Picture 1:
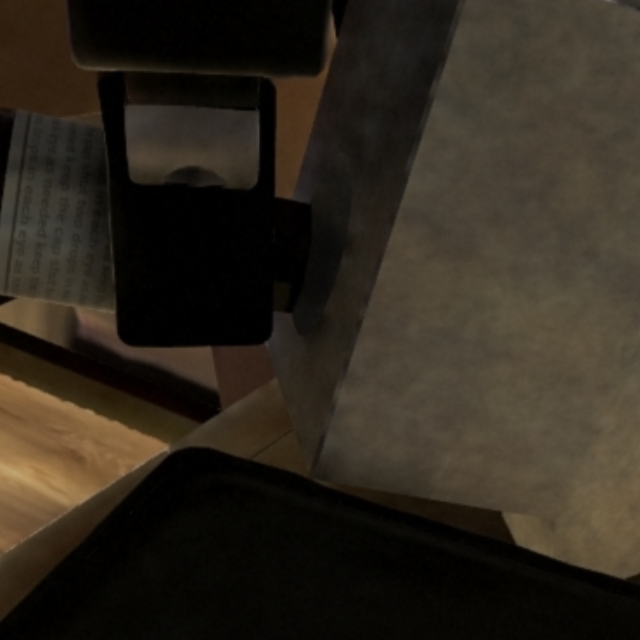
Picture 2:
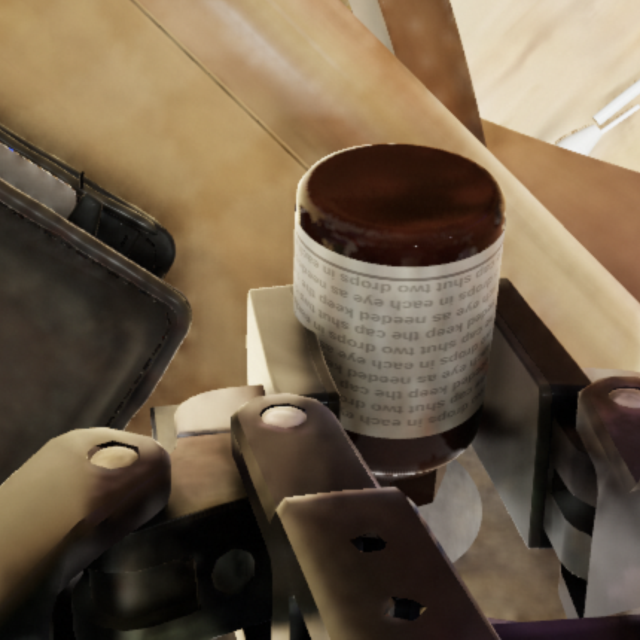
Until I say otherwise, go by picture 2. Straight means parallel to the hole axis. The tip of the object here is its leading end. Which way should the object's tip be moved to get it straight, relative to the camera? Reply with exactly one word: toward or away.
away
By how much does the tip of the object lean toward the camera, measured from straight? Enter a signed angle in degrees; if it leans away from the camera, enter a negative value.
3°
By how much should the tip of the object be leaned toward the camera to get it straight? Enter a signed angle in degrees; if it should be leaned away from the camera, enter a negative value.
-3°
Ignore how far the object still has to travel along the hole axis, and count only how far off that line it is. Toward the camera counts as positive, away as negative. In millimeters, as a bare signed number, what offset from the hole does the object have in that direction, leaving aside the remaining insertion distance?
-3
